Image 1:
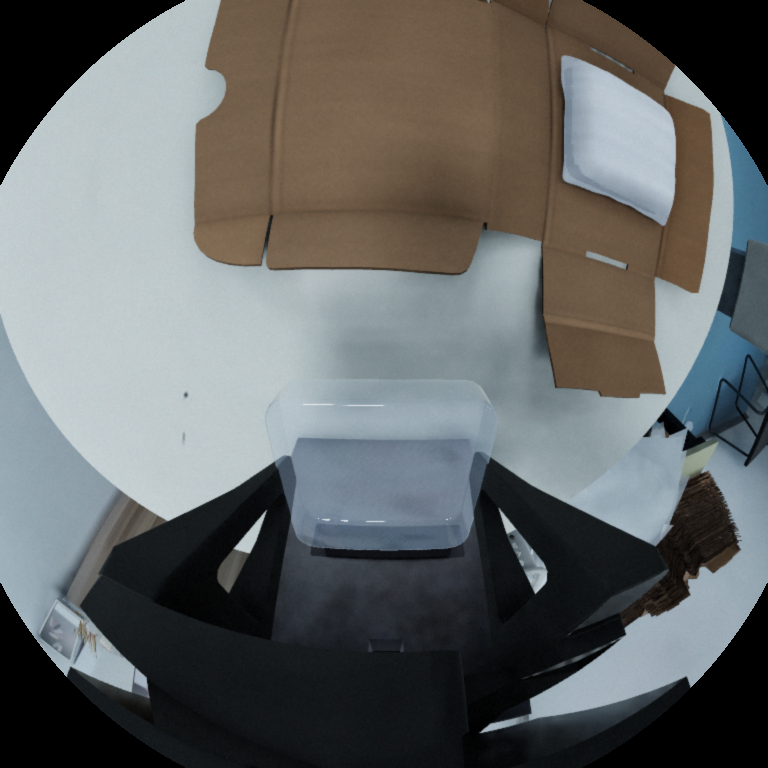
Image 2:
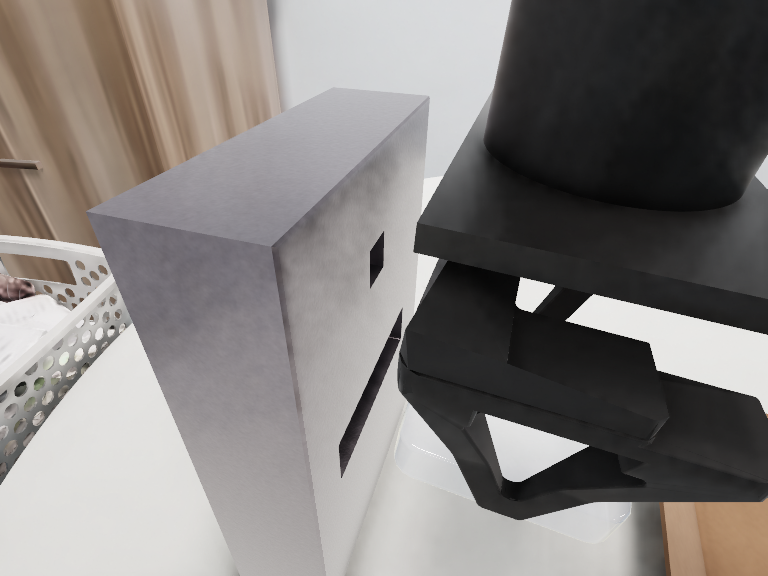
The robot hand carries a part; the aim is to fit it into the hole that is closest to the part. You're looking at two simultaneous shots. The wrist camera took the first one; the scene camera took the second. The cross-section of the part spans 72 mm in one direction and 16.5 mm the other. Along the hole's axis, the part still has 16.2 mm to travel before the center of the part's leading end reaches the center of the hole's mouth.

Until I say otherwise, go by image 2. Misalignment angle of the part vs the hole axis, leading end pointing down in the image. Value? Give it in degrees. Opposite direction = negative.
-4

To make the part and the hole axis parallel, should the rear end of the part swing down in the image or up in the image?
up

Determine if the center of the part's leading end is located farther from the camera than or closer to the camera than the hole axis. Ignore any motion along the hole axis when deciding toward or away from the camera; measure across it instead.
closer

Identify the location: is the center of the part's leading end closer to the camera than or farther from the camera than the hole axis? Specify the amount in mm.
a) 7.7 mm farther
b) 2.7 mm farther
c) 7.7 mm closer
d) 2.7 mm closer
d

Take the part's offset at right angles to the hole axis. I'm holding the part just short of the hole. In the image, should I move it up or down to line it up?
down

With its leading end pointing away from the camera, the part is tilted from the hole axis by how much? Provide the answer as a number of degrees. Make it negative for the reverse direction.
-4

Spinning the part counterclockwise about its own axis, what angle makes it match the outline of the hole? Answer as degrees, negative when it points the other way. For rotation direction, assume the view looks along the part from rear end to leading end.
-1

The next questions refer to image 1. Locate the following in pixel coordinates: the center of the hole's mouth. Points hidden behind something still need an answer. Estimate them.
[387, 542]

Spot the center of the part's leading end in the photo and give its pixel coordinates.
[382, 536]

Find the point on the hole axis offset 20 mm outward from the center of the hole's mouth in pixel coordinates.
[387, 521]

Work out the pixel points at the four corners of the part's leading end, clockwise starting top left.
[313, 519], [451, 520], [457, 548], [306, 547]

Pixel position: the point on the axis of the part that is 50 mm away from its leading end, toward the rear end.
[381, 447]

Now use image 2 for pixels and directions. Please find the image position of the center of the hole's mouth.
[376, 381]

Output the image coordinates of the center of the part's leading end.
[418, 376]

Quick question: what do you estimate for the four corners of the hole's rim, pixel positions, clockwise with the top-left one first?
[402, 305], [401, 338], [341, 479], [338, 445]

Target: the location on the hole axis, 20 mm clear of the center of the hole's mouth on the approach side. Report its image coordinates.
[425, 393]

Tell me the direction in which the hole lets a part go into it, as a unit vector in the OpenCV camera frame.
[-0.95, -0.19, 0.24]

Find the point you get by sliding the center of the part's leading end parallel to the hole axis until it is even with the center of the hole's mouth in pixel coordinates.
[378, 366]

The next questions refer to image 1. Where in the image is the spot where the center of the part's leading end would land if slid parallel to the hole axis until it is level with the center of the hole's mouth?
[382, 552]

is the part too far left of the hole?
yes

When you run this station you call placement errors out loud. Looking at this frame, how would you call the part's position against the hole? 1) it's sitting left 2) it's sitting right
1
